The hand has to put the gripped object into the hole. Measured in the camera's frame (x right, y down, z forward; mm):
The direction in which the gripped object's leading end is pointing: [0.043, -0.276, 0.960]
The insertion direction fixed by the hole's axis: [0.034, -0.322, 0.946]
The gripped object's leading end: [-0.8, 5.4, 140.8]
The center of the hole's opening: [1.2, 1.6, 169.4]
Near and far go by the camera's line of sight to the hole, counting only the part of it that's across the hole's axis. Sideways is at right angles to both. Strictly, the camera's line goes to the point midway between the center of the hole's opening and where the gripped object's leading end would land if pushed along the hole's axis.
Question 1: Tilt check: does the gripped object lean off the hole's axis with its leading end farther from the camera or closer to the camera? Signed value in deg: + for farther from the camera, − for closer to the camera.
2.7
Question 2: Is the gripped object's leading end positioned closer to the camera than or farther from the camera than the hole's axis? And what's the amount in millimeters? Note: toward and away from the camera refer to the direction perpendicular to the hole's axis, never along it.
5.5 mm closer
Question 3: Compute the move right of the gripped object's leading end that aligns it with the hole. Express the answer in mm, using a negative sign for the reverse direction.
1.5
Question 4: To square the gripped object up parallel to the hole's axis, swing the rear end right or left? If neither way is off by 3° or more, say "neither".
neither
